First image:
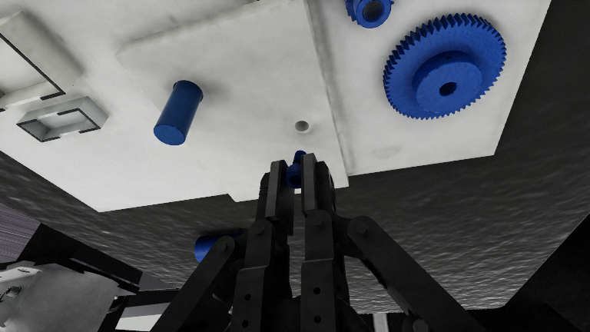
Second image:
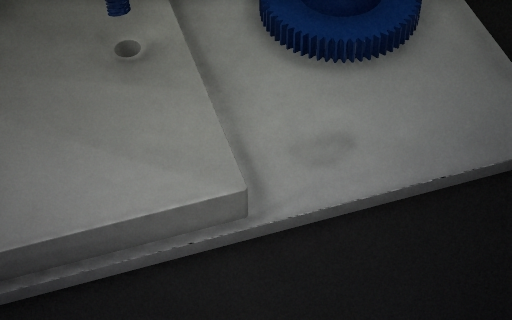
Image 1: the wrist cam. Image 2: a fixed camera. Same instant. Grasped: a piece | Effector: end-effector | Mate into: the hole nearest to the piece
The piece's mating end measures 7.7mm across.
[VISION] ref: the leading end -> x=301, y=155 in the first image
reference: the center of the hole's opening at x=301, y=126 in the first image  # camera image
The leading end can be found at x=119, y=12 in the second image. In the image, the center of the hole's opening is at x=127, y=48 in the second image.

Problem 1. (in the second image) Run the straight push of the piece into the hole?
No. Tilt the piece's back end 3° right and 18° towards the camera, pivoting on its leading end. Shift the piece 1 mm right and 5 mm away from the camera. Then push it straight in.
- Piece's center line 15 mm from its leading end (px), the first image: x=298, y=168
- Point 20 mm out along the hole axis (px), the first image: x=301, y=149
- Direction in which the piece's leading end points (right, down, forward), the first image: [0.13, -0.55, 0.83]
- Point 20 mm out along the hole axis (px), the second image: x=120, y=2
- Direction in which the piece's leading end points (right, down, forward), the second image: [0.12, 0.85, 0.51]
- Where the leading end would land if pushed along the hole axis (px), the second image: x=126, y=58
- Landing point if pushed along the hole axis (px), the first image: x=301, y=132
